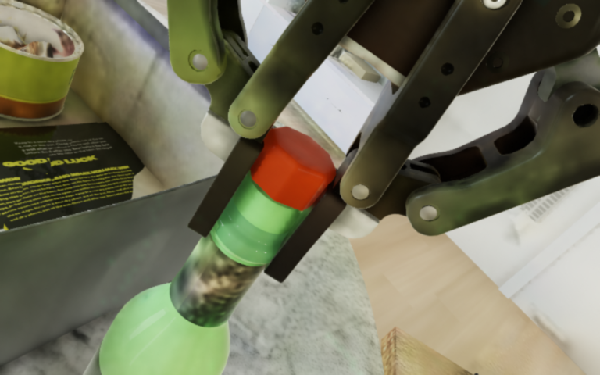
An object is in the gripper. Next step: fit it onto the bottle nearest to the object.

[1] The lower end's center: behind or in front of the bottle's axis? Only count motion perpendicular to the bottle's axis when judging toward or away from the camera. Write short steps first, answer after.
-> Lower end at [282, 182], bottle at [279, 184]
Gap along the axis ≈ 2.8 mm
Pushed straight on, it lands at [278, 188]
Its miss has a component of 3.7 px toward the viewer
Scale that way ≈ 1.54 px/mm
Offset = 3.7 / 1.54 = 2.4 mm
Answer: in front
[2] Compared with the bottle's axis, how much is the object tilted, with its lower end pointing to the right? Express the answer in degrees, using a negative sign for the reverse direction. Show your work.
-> Lower end at [282, 182]
10 mm back along its center line: [299, 158]
If it were straight, that would be at [299, 158]
The difference has a component of 0.0 px to the right
At about 3.33 px/mm, that's 0.0 / 3.33 = 0.0 mm
Its upper end leans asin(0.0 / 10) = 0° that way
Answer: 0
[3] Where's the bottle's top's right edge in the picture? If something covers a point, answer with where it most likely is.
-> [307, 204]
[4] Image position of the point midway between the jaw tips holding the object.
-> [242, 239]
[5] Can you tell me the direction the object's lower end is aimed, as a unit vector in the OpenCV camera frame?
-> [-0.52, 0.72, 0.46]
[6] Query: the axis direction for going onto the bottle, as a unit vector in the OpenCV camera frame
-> [-0.52, 0.72, 0.46]
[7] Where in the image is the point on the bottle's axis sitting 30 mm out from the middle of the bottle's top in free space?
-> [330, 109]
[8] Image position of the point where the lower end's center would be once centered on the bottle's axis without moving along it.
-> [283, 178]
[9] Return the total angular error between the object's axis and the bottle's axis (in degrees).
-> 0°
